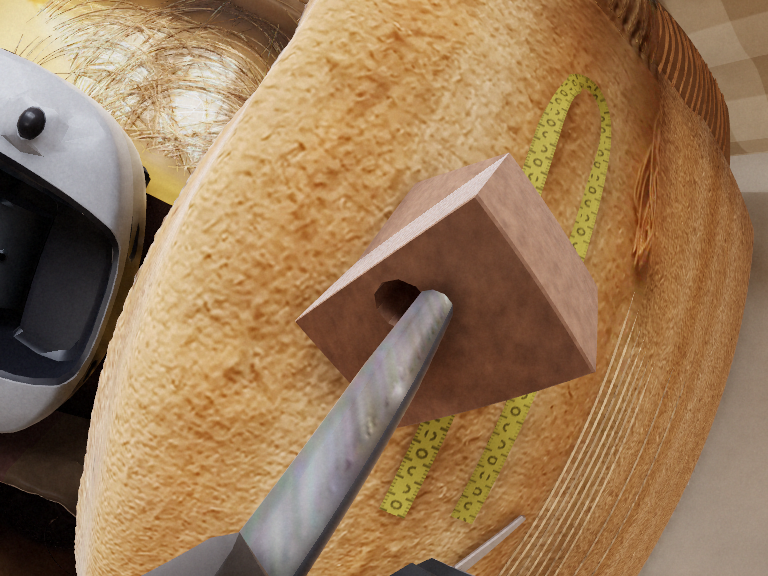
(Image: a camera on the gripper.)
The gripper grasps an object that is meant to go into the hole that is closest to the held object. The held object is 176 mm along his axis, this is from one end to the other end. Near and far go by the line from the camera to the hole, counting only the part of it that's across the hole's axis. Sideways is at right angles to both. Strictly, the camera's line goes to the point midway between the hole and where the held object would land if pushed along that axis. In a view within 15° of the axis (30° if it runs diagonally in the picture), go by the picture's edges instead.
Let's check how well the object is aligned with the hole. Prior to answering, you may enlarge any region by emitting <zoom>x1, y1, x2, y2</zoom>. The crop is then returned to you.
<zoom>320, 230, 540, 450</zoom>
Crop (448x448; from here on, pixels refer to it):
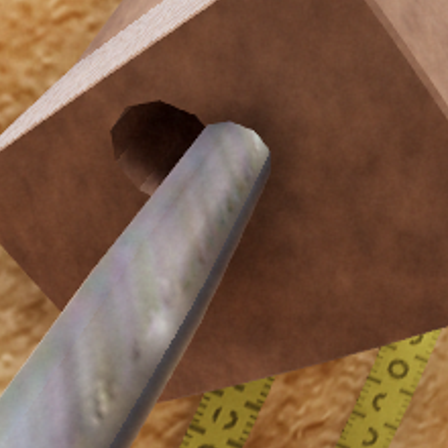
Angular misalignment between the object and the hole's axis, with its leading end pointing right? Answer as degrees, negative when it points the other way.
-1
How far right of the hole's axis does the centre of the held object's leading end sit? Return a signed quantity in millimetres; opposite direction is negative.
7
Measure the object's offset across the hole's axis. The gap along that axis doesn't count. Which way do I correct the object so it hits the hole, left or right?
left
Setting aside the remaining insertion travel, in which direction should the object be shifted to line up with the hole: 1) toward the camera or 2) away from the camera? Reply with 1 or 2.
2
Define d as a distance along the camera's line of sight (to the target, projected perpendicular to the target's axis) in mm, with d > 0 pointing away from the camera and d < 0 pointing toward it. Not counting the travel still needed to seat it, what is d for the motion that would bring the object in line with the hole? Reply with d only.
10
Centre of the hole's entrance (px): (166, 154)
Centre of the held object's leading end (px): (233, 156)
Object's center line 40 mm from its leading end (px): (72, 409)
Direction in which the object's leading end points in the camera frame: [0.43, -0.52, 0.74]
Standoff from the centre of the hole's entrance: 4 mm
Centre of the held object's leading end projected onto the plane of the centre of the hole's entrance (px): (244, 137)
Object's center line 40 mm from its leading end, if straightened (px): (69, 406)
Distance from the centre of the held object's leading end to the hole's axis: 12 mm
